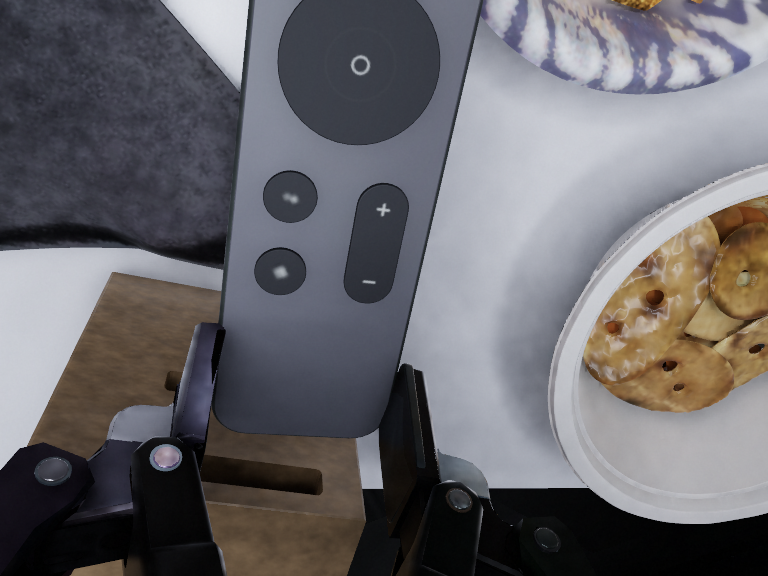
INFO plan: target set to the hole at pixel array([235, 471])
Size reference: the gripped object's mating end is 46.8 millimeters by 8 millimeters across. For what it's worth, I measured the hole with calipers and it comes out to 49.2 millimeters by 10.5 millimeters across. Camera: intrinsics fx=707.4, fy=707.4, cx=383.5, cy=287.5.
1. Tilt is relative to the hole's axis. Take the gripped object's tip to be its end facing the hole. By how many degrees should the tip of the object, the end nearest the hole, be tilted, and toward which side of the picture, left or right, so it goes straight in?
5° to the left
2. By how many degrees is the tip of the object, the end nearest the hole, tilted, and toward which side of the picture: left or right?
5° to the right
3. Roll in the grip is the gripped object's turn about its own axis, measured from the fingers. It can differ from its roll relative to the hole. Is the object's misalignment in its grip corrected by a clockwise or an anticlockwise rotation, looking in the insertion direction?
Clockwise
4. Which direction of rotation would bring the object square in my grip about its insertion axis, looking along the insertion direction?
Clockwise
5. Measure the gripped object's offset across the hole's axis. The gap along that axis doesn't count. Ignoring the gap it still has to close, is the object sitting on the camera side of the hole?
No
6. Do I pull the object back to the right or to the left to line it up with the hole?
left
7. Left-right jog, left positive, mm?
13.0 mm
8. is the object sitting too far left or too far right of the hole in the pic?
too far right
